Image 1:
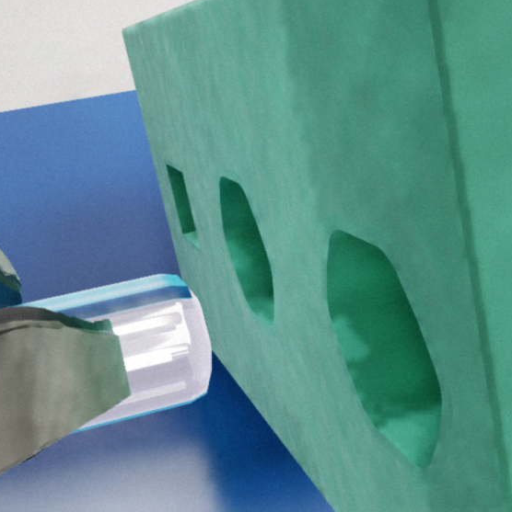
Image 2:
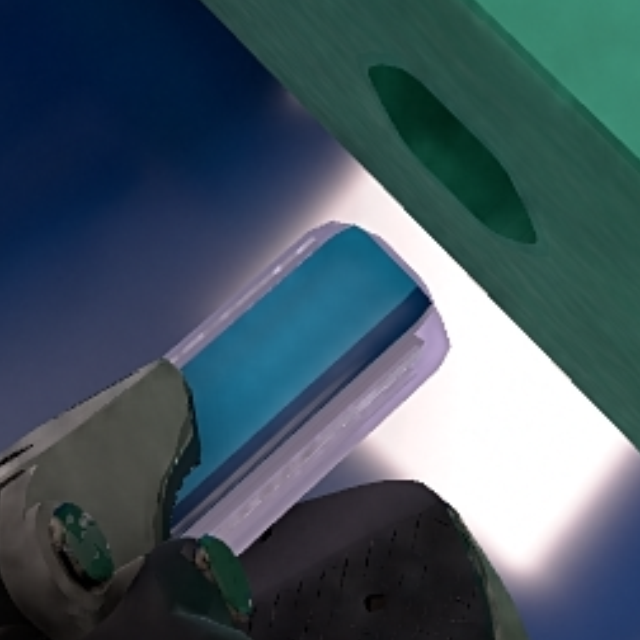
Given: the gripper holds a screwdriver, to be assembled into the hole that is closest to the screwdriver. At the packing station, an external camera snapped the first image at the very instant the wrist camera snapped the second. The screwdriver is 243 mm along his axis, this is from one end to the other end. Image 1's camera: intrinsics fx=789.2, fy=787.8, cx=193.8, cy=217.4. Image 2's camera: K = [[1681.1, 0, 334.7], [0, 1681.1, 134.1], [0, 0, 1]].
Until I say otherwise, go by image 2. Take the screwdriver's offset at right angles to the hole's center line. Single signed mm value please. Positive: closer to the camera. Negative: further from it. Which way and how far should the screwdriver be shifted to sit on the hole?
9.6
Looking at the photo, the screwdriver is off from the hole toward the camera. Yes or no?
No
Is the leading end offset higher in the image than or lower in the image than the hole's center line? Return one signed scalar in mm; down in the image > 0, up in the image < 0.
6.7
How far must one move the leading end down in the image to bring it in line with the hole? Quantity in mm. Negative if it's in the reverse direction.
-6.7
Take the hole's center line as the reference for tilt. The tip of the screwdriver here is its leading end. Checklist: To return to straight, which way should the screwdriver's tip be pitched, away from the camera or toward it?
The tip should be pitched 4° toward the camera.
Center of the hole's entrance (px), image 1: (245, 250)
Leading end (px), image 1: (201, 331)
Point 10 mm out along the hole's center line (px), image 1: (193, 265)
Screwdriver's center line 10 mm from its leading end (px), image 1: (146, 343)
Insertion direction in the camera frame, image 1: [0.95, -0.27, 0.18]
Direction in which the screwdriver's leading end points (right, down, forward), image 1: [0.96, -0.20, 0.21]
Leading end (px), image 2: (401, 274)
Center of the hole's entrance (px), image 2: (450, 154)
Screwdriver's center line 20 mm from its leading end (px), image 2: (279, 383)
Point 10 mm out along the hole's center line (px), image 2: (388, 210)
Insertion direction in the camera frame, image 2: [0.74, -0.64, 0.19]
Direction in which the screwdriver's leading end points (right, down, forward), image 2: [0.73, -0.63, 0.27]
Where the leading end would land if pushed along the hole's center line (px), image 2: (474, 208)
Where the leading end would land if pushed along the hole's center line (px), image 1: (265, 311)
